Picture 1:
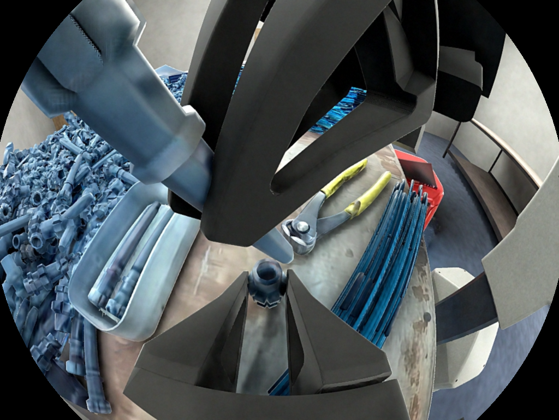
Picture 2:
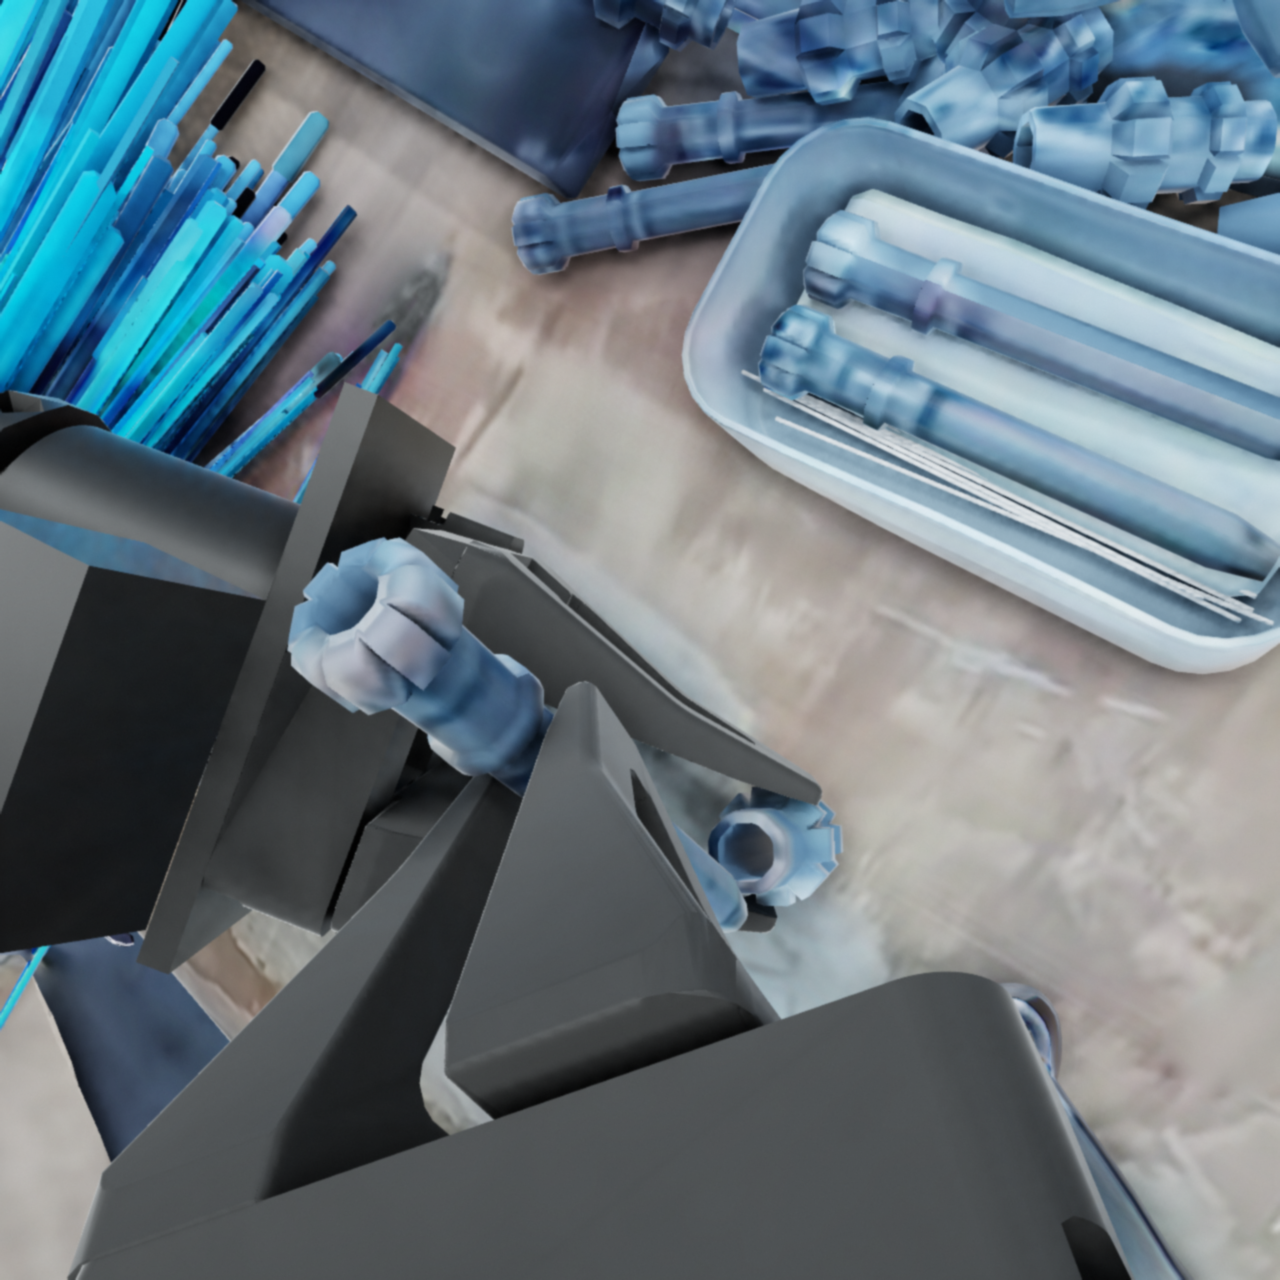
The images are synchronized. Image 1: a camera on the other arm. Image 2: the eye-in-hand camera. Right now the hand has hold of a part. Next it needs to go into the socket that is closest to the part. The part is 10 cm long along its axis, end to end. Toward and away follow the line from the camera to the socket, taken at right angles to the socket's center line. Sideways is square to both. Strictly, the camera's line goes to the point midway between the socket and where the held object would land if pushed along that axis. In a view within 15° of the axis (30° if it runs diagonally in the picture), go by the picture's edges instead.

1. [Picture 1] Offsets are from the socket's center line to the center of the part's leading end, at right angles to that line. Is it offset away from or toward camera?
Away
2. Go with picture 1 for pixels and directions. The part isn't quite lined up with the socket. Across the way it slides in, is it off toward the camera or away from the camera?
away
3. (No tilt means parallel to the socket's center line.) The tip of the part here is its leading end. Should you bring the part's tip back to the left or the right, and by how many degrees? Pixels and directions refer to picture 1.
The left, 19°
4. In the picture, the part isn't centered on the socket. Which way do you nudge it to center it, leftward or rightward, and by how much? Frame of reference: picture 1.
Leftward, 8.6 mm
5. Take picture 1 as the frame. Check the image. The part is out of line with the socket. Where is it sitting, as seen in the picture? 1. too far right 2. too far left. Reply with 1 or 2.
1
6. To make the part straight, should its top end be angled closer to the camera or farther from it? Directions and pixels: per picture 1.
It should be angled farther from the camera.
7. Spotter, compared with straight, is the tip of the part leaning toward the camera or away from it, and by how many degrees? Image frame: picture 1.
Away from the camera, 18°
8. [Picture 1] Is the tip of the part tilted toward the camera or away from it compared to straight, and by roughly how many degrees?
Away from the camera, 18°
